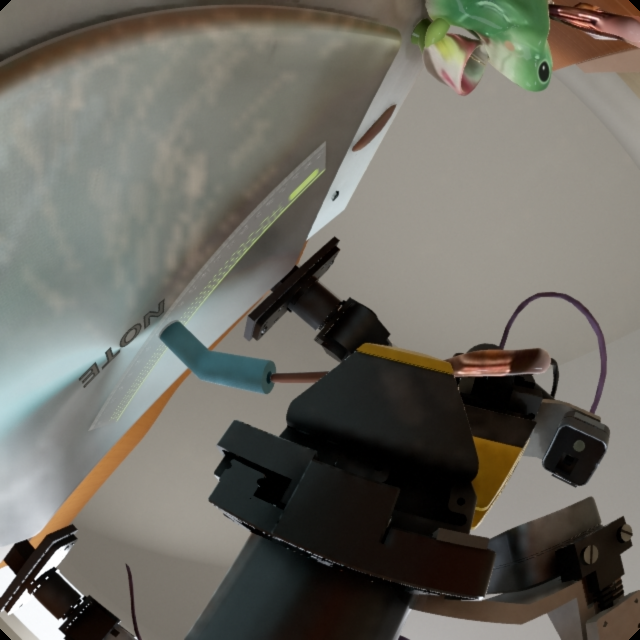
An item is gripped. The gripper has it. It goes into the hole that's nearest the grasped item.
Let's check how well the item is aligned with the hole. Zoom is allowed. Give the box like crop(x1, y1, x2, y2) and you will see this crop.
crop(250, 340, 350, 440)
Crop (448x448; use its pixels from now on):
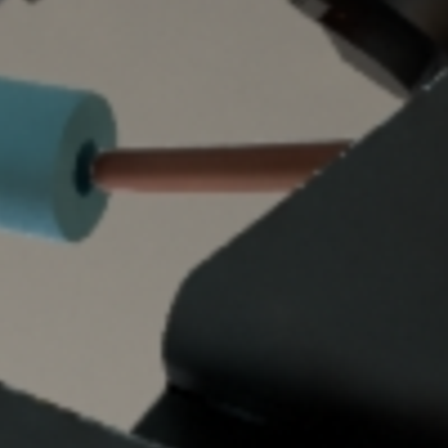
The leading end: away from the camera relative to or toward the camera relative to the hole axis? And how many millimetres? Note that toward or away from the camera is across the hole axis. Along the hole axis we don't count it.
1.9 mm toward
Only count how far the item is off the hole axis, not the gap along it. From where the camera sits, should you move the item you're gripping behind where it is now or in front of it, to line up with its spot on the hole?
Behind
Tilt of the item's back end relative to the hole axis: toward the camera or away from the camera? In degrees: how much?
11.2° away
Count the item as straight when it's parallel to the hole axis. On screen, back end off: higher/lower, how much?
Higher, 9.2°
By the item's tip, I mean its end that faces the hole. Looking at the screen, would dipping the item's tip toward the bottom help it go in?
No
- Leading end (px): [90, 170]
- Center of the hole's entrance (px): [86, 168]
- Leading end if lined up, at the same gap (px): [97, 170]
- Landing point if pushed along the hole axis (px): [79, 168]
